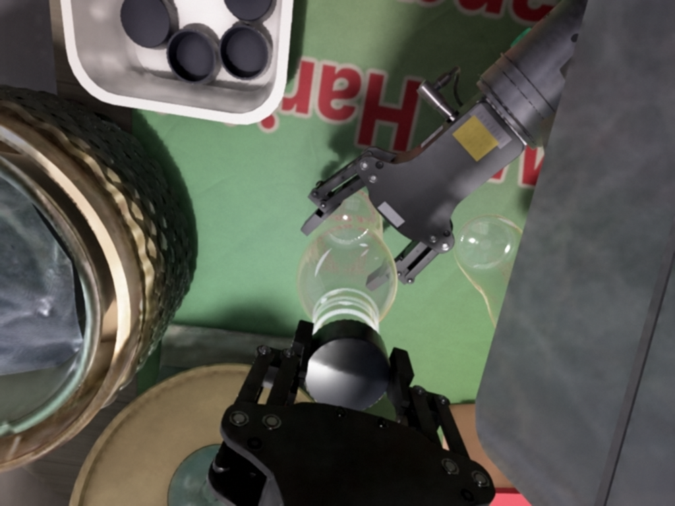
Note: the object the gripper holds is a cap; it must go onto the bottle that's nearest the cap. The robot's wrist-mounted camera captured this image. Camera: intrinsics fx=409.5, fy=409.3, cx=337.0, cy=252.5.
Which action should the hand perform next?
Tilt the cap's rear end 2 degrees left and 6 degrees farther from the camera, pivoting on its leading end. Shift the cap 6.1 mm closer to the camera. Then guide it straight on.
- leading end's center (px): (346,356)
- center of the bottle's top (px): (345,339)
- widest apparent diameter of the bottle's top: 67 px
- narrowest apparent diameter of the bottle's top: 56 px
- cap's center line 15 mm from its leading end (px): (347,373)
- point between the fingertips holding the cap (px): (349,351)
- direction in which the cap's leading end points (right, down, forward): [-0.01, -0.27, 0.96]
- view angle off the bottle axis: 34 degrees
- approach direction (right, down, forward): [0.03, -0.37, 0.93]

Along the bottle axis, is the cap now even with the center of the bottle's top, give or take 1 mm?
no
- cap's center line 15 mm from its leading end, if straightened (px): (345,376)
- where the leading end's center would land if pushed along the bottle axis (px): (346,349)
